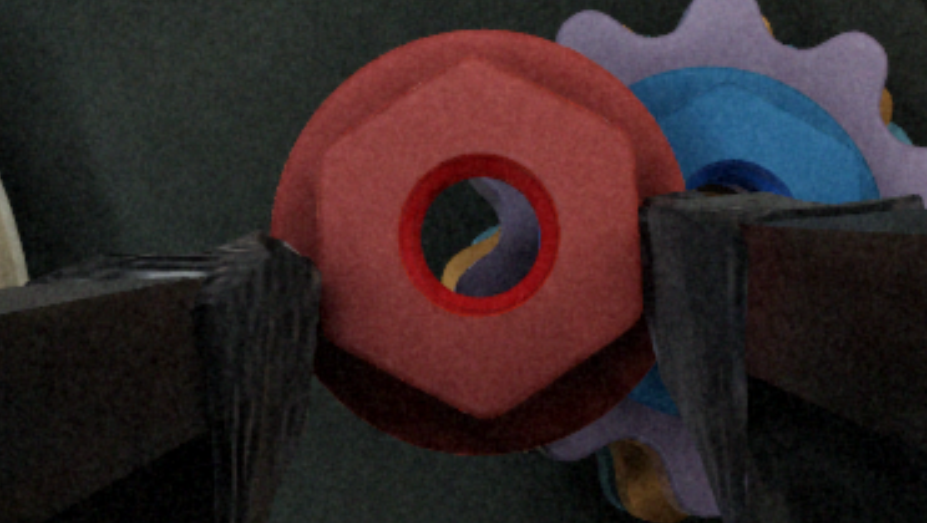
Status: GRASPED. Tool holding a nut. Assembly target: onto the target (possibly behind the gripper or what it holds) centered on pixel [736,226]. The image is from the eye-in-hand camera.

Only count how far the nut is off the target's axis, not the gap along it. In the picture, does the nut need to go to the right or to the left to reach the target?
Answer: It needs to go to the right.
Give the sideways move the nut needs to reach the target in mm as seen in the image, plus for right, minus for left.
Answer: +23.9 mm
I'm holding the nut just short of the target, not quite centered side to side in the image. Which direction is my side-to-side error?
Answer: Leftward.
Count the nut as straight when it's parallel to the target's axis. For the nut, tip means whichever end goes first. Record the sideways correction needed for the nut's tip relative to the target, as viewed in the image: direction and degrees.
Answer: Left, 3°
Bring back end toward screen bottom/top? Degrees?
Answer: Toward screen top, 4°
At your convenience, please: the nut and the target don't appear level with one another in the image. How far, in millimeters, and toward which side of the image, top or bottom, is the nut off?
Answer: Toward the bottom, 2.6 mm
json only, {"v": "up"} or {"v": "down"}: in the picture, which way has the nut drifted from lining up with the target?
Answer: {"v": "down"}
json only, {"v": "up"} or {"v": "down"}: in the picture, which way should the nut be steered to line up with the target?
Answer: {"v": "up"}
